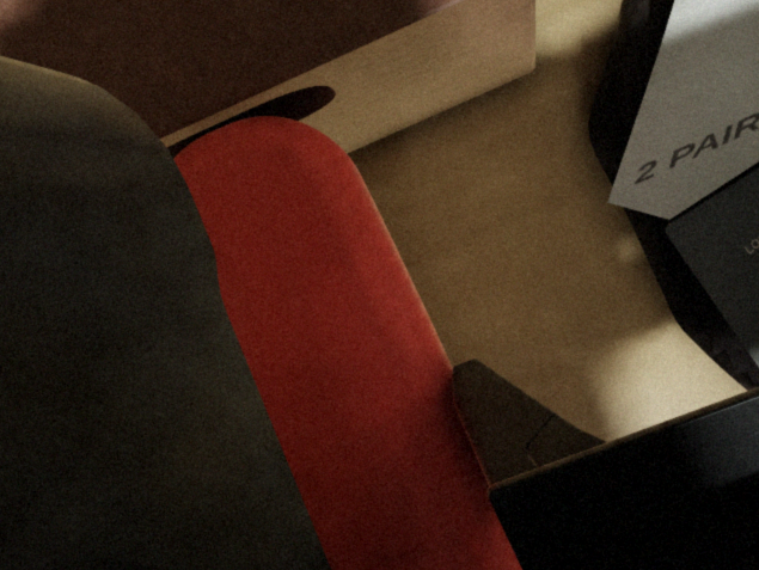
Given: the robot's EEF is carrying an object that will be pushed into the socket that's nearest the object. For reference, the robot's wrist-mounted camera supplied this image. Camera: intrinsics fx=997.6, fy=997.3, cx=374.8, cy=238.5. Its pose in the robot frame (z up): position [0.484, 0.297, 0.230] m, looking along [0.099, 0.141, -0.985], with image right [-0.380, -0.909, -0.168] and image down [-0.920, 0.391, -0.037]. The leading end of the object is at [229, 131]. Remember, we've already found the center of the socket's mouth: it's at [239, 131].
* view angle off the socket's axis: 75.7°
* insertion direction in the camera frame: [-0.38, -0.92, 0.10]
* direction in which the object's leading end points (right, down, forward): [-0.36, -0.92, 0.15]
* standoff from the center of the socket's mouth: 3 mm
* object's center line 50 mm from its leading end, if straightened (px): [345, 421]

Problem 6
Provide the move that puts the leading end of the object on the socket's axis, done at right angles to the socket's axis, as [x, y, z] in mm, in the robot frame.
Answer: [0.0, 2.1, -15.9]

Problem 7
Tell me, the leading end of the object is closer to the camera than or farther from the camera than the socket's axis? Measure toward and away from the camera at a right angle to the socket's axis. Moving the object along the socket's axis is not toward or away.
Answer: closer

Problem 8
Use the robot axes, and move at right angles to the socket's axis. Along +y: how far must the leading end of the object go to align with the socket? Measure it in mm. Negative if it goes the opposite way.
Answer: +2

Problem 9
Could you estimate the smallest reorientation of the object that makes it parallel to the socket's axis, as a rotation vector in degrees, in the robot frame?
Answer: [0, -3, 1]

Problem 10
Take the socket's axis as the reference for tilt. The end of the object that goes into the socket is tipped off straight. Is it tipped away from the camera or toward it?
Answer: away

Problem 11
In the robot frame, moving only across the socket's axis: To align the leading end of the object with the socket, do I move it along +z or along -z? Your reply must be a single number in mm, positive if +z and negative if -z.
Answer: -16

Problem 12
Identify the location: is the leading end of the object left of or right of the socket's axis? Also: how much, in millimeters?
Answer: left, 2 mm

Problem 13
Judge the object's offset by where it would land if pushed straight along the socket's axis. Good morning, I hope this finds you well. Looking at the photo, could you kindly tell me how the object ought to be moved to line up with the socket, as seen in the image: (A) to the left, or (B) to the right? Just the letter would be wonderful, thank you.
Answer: B
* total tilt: 3.0°
